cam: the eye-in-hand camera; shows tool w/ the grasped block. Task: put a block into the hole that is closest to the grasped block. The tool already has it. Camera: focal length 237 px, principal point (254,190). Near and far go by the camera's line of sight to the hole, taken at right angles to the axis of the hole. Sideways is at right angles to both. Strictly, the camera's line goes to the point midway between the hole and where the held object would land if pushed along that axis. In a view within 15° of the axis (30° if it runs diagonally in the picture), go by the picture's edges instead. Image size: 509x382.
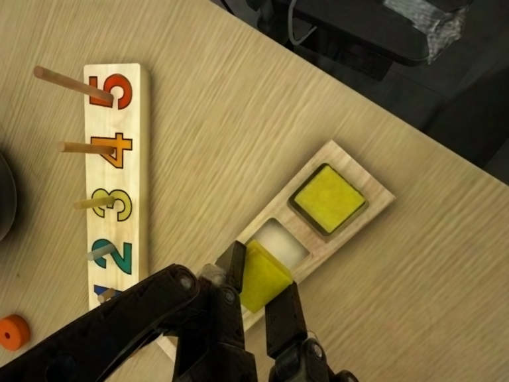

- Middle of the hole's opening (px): (273,253)
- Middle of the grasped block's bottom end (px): (253,271)
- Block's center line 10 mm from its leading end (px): (254,282)
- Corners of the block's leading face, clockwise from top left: (216,271), (254,238), (290,270), (253,301)
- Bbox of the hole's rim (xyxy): [236, 215, 314, 291]
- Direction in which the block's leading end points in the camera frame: [-0.04, -0.31, 0.95]
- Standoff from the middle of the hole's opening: 29 mm
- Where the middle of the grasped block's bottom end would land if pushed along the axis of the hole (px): (263,253)
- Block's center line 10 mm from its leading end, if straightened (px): (249,279)

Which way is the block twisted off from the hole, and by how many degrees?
Clockwise, 4°

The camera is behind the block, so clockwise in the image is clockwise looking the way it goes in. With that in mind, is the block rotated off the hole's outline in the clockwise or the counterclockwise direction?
It's rotated off in the clockwise direction.

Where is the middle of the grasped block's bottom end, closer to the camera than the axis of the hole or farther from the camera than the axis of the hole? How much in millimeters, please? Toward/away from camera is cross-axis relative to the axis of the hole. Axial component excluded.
Farther, 4 mm

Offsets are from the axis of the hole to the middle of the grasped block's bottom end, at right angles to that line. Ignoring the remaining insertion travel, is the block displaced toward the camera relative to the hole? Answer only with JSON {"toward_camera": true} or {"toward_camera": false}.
{"toward_camera": false}

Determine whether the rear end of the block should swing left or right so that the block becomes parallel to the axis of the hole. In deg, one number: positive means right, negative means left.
-19
